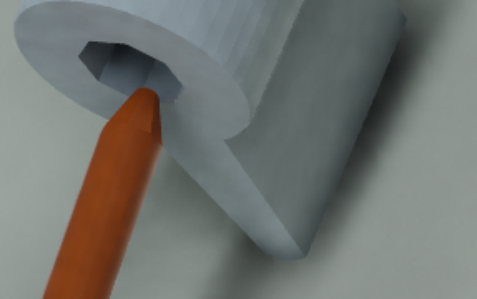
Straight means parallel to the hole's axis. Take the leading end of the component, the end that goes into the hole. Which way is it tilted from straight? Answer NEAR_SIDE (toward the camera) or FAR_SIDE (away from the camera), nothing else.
FAR_SIDE
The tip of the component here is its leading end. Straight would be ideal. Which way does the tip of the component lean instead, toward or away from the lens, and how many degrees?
Away from the lens, 5°
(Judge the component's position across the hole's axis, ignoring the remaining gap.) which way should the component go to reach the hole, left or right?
left
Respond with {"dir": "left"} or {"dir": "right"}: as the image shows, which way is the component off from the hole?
{"dir": "right"}
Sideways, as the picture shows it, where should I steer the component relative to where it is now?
Further left
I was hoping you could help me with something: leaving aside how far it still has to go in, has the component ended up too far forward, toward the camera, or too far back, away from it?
back
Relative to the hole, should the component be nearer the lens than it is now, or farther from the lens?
Nearer
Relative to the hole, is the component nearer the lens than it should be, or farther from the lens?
Farther
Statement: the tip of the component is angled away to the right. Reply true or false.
false
